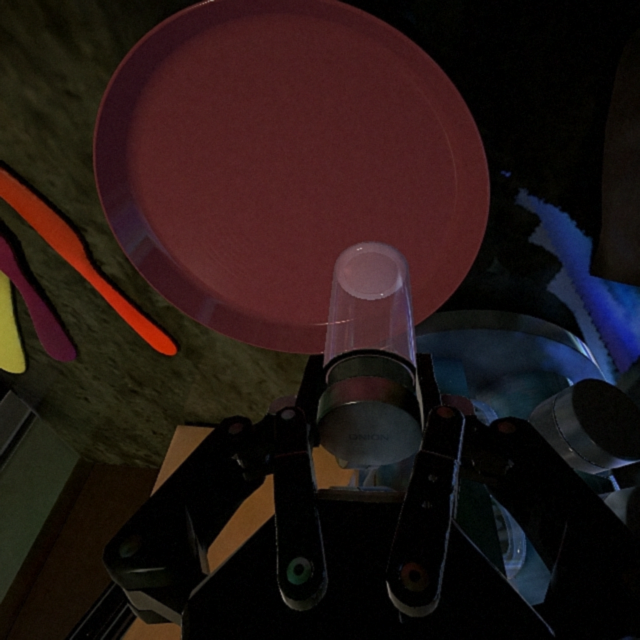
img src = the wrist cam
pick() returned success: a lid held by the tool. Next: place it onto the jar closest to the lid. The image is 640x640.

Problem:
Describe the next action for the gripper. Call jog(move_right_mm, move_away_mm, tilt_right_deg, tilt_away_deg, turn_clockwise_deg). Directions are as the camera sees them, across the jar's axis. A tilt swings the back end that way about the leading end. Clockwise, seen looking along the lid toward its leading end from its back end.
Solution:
jog(0.2, -3.1, 0, 7, 0)
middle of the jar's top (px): [369, 400]
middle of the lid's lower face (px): [368, 411]
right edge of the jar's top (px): [414, 402]
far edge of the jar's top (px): [369, 423]
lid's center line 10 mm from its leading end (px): [368, 430]
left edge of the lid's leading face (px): [318, 408]
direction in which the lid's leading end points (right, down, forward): [0.11, -0.62, 0.77]
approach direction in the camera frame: [0.09, -0.72, 0.69]
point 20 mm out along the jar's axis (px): [368, 444]
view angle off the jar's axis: 57.2 degrees
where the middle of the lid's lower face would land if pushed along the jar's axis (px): [368, 404]
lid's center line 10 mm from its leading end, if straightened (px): [368, 432]
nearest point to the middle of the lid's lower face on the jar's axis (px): [369, 407]
